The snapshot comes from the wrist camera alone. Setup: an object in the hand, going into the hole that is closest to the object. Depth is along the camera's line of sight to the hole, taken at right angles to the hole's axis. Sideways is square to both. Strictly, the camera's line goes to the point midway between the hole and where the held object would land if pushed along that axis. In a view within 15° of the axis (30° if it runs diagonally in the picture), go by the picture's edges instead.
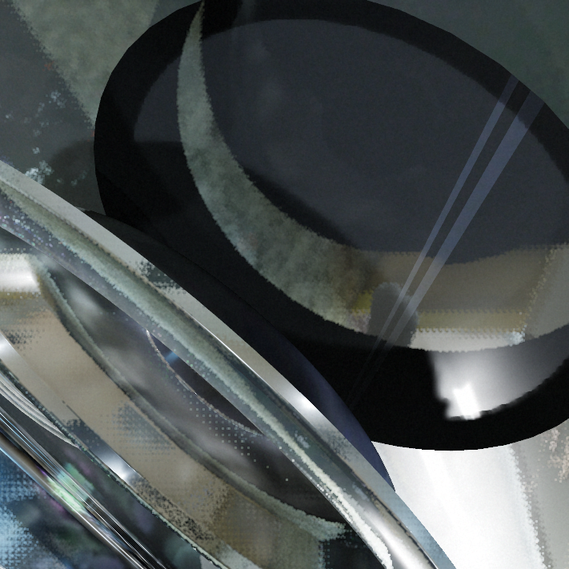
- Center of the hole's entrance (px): (315, 280)
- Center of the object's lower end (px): (222, 363)
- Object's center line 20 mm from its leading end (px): (177, 414)
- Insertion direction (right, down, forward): [0.48, -0.67, 0.57]
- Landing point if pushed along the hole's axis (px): (283, 277)
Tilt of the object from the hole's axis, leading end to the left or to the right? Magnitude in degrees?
6° right
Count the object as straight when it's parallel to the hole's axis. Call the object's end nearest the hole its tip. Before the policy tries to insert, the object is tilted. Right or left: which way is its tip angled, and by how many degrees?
Right, 6 degrees
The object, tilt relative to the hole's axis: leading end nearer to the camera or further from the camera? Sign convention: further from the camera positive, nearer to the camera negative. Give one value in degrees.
-7
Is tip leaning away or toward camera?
toward
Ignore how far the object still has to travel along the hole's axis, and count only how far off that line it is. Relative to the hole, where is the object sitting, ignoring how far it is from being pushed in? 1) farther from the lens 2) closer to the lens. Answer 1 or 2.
1
